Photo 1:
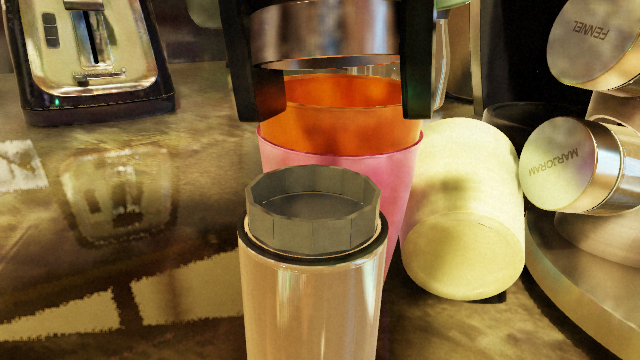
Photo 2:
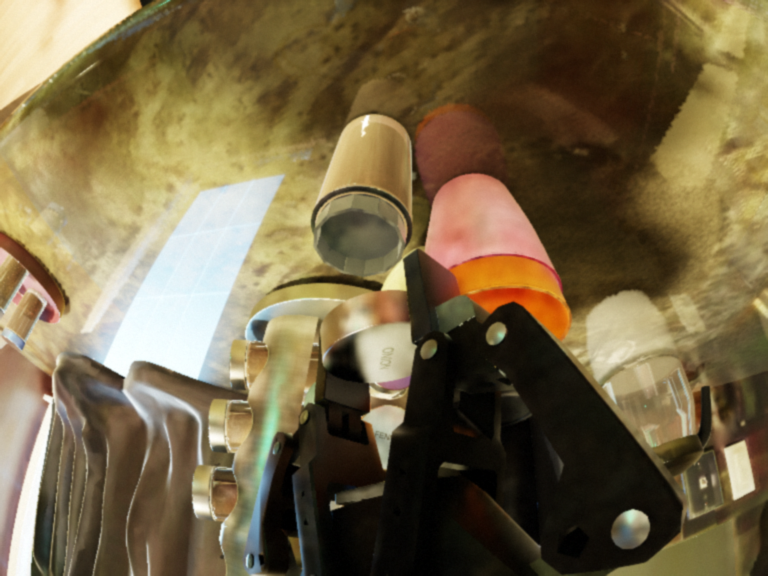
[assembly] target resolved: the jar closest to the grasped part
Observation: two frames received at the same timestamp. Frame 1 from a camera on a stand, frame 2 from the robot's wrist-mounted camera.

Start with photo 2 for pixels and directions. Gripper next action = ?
Tilt the grasped part's rear end 12.4° left, pivoting on its leading end. Shift the grasped part 11.8 mm left and 8.8 mm closer to the camera. Then slide it straight on.
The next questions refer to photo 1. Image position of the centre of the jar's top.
(313, 188)
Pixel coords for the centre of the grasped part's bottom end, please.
(331, 63)
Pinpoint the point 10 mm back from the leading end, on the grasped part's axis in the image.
(329, 25)
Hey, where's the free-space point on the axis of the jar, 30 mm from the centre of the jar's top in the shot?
(314, 79)
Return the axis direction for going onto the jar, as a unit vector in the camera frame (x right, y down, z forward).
[-0.02, 0.91, 0.40]
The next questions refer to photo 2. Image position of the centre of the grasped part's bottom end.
(380, 327)
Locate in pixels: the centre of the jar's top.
(358, 245)
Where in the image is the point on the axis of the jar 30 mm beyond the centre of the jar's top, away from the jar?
(349, 304)
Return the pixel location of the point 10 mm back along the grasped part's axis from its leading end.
(384, 351)
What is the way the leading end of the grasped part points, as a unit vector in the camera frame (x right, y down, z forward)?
[-0.16, -0.77, 0.62]
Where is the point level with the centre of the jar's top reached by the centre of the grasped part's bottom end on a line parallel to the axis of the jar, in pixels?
(385, 263)
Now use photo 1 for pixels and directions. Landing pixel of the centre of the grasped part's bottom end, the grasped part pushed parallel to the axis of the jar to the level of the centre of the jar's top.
(328, 169)
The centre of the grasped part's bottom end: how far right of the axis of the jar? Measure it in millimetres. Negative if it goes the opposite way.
4.3
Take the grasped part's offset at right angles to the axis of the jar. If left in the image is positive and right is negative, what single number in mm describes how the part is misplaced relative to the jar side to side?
-4.3 mm
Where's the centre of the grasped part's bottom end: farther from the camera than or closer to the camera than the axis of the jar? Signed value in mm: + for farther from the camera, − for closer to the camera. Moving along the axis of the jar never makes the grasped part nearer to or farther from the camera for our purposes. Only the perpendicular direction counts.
14.1
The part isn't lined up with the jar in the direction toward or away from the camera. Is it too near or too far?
Too far
